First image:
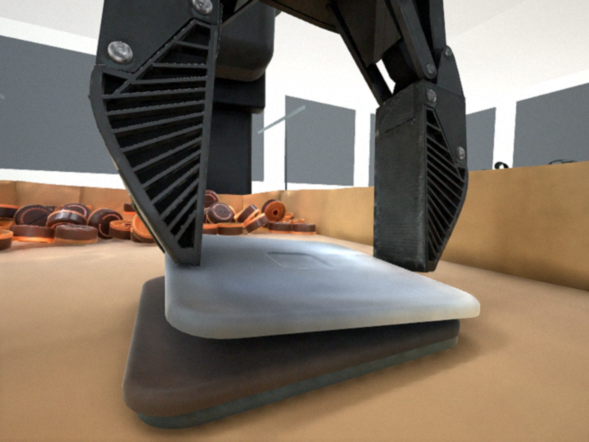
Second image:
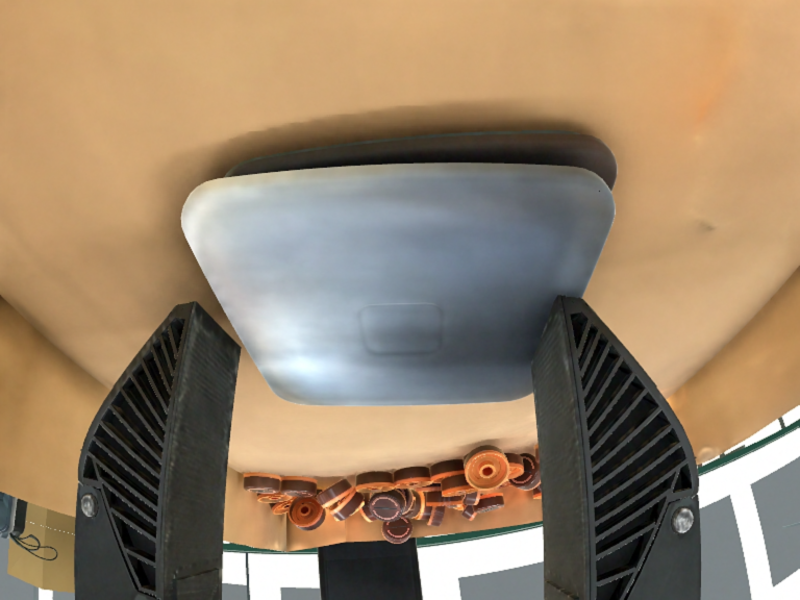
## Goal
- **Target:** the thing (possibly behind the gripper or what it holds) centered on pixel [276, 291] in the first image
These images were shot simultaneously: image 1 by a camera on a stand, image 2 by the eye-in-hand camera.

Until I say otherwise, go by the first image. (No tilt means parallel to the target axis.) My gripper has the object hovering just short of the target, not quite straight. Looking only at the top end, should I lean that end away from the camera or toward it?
Away from the camera.

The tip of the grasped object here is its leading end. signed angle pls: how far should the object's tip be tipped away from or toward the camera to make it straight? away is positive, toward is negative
-2°

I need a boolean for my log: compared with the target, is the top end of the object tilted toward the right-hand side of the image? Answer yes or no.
yes

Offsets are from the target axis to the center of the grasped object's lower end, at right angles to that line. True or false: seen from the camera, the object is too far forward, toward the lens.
False

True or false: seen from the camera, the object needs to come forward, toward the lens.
True

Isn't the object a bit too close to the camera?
No

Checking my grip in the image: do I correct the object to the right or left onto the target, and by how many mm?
Left, 6.1 mm
